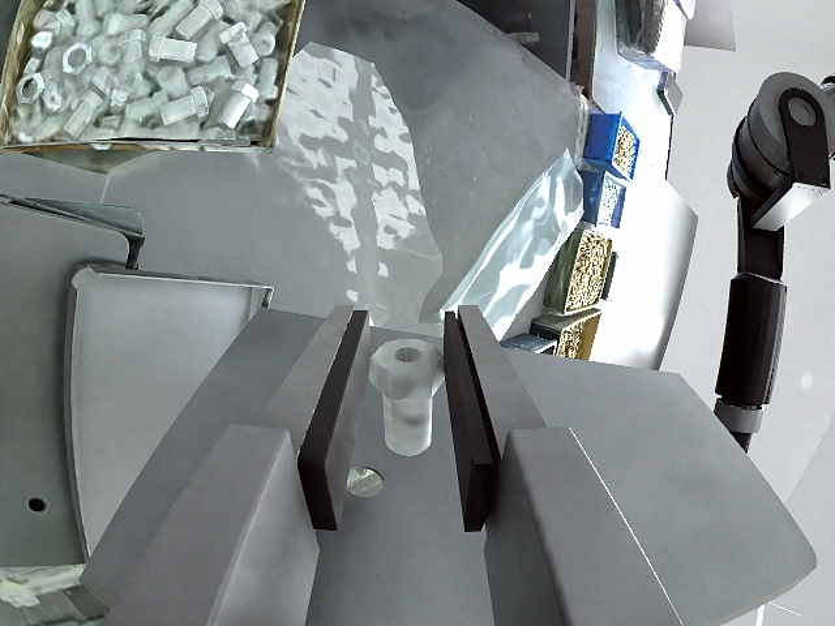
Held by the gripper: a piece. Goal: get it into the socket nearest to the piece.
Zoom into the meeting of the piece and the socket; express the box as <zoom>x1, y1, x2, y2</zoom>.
<zoom>290, 320, 530, 560</zoom>
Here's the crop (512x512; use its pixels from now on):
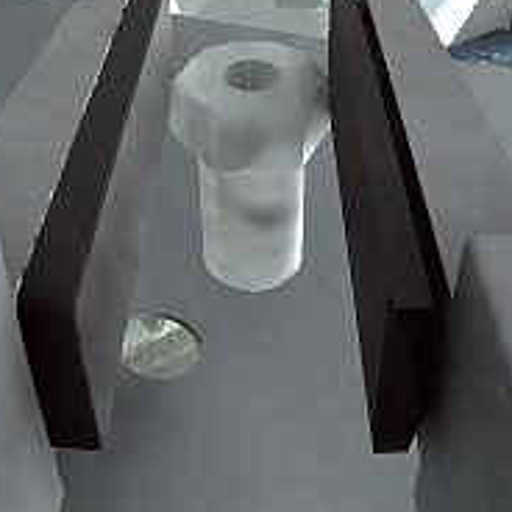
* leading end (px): [252, 259]
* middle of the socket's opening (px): [158, 345]
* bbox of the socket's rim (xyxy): [114, 313, 200, 379]
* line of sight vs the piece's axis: 45 degrees
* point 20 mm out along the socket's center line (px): [175, 238]
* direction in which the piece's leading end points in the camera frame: [-0.01, 0.90, 0.44]
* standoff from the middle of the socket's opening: 20.2 mm
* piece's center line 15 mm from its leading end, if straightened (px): [277, 158]
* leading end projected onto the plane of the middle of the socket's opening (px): [226, 366]
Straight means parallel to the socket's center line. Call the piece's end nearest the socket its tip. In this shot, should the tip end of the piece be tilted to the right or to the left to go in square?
It should be tilted to the left.
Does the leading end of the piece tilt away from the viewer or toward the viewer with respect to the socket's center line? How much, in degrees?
1 degree away
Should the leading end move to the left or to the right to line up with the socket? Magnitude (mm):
9.2 mm left
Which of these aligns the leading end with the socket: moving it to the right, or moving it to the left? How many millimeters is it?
9.2 mm left
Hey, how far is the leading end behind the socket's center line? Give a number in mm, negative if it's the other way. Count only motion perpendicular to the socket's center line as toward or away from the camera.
-1.1
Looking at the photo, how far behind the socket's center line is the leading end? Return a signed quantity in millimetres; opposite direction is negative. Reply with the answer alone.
-1.1
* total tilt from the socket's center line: 10 degrees
